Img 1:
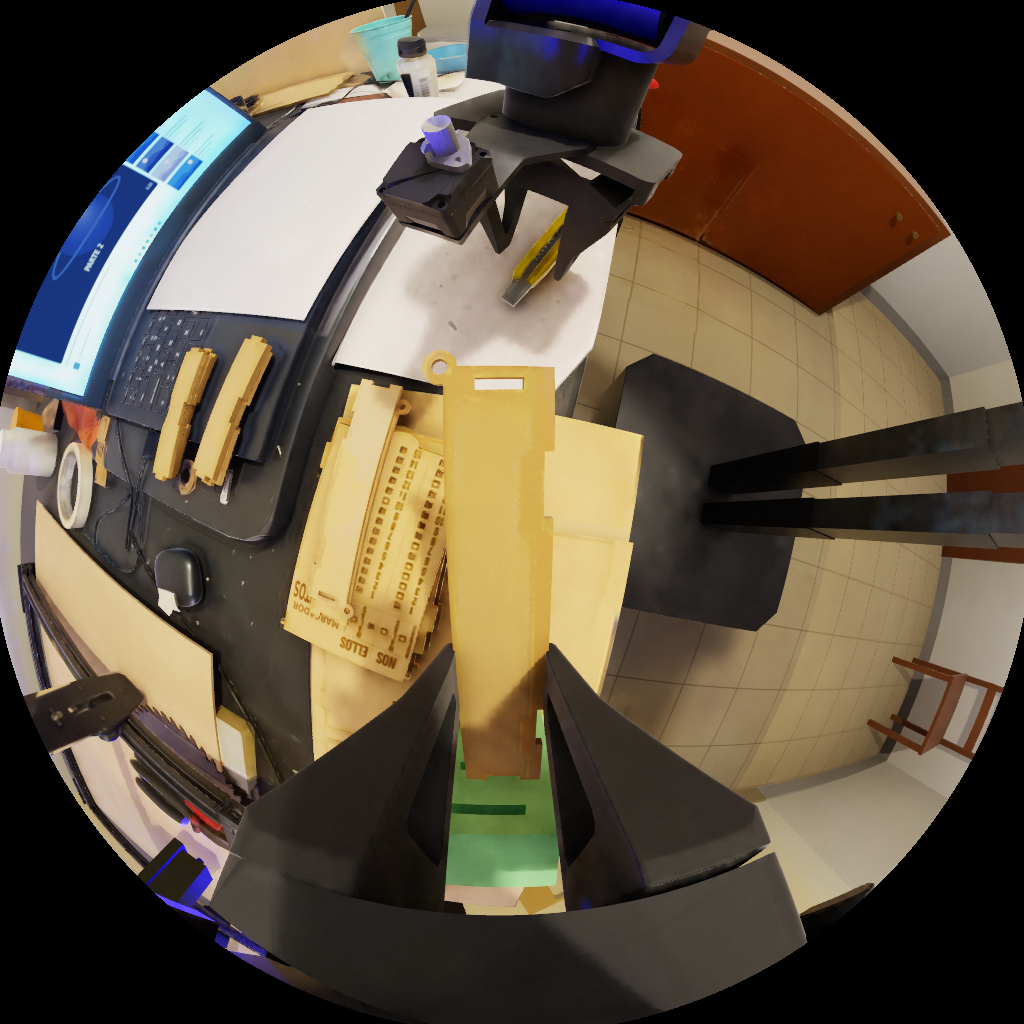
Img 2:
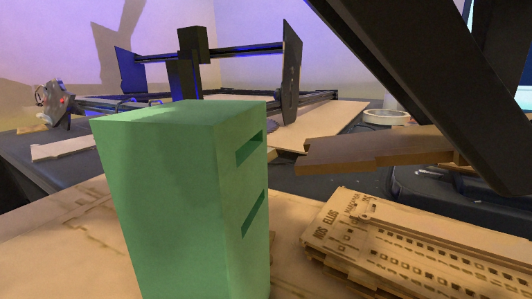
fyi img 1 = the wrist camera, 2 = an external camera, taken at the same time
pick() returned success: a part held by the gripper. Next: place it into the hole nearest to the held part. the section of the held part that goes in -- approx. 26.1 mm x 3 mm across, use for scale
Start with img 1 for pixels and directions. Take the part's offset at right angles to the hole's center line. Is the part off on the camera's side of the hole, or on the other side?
the camera's side
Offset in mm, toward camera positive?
1 mm
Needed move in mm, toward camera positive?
-1 mm
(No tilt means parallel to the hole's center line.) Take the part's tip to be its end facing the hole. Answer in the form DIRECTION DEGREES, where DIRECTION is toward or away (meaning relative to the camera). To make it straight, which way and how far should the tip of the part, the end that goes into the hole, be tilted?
toward 10.8
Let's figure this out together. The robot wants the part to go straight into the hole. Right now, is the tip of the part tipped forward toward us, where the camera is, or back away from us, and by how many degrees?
Back away from us, 10.8 degrees.
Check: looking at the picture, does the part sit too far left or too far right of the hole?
Too far right
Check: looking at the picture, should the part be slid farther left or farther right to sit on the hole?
Farther left
